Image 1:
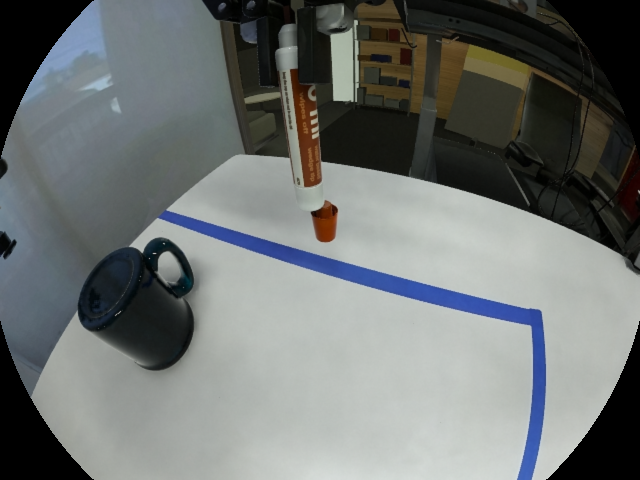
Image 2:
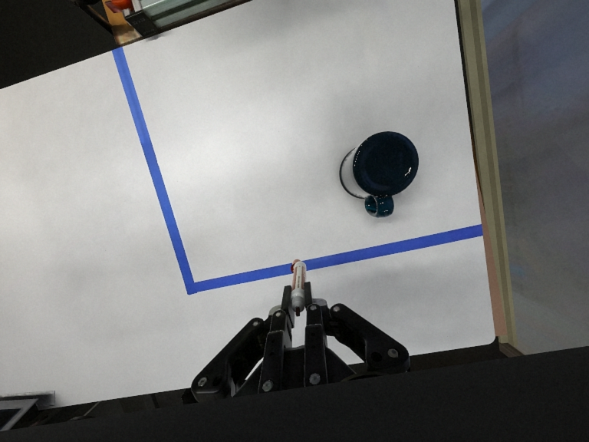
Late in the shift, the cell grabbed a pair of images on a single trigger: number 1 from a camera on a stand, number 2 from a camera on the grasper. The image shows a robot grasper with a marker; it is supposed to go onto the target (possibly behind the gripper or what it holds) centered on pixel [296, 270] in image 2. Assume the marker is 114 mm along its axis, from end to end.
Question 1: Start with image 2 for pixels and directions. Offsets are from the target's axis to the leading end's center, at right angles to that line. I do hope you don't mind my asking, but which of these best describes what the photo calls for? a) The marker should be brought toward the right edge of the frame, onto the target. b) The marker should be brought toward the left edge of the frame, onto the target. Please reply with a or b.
b
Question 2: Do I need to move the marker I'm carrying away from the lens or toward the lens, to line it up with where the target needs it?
I need to move it away from the lens.
